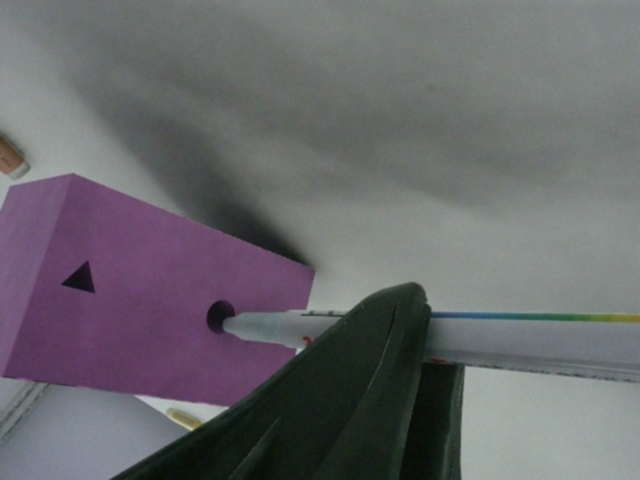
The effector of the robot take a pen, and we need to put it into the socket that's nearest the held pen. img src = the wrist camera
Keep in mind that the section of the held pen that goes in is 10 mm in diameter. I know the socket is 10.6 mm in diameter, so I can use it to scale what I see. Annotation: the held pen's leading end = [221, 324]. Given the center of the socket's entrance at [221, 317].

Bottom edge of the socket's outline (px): [217, 334]
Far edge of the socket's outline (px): [234, 319]
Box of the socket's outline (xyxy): [206, 300, 235, 334]
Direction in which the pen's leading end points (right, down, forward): [-0.70, 0.08, 0.71]
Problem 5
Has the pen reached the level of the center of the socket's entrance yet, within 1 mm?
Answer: Yes
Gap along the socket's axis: 0.4 mm
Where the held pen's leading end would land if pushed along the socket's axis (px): [220, 324]
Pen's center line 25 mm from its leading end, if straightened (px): [272, 335]
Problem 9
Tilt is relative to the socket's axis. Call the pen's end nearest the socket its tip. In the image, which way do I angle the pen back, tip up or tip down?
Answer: Tip up
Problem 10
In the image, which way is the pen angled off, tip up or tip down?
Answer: Tip down
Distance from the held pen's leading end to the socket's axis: 2.3 mm
